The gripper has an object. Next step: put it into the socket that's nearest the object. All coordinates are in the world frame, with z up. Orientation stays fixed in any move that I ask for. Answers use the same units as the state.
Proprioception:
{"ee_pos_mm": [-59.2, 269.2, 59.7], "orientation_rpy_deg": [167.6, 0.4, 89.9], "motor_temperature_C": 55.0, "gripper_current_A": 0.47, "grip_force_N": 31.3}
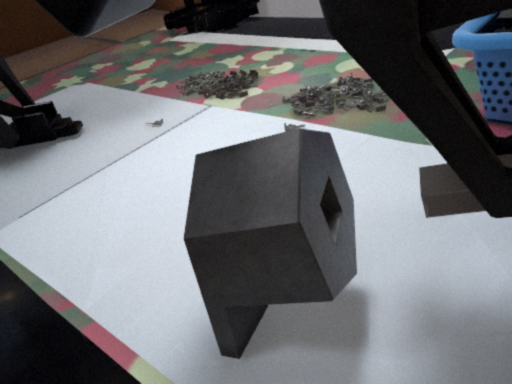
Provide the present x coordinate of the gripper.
-59.2
